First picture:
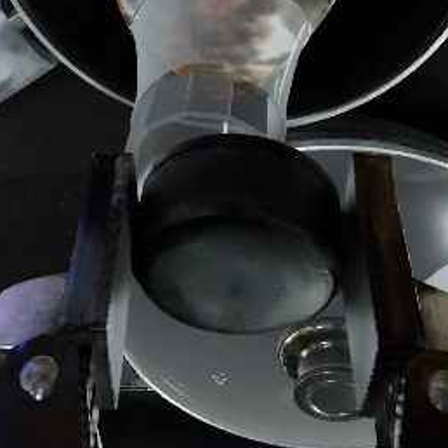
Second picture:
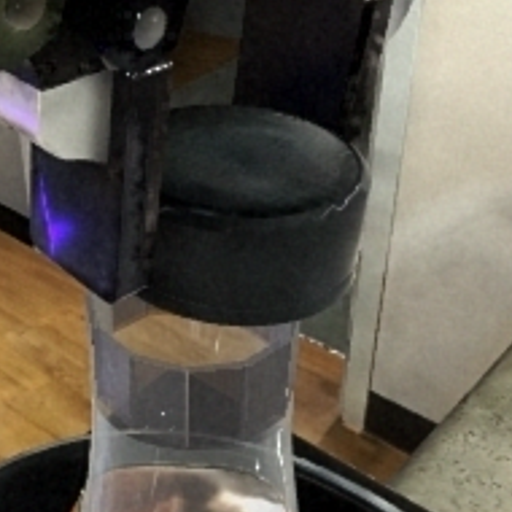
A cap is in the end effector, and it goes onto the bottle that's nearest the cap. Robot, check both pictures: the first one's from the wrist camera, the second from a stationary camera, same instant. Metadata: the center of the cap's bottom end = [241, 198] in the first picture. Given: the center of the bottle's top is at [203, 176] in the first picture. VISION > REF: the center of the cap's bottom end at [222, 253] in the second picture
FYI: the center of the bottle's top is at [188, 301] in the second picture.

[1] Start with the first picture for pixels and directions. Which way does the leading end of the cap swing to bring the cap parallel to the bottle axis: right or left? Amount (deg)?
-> 1° right
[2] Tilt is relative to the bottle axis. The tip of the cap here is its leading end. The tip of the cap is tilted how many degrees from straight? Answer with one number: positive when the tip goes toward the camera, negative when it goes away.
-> +4°
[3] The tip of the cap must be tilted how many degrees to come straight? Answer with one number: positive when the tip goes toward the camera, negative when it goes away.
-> -4°
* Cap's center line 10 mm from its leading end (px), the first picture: [239, 238]
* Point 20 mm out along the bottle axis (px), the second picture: [188, 199]
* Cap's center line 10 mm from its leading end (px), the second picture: [227, 203]
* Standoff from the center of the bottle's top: 6 mm
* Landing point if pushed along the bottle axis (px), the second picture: [222, 281]
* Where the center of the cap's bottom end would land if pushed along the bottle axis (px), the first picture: [242, 178]
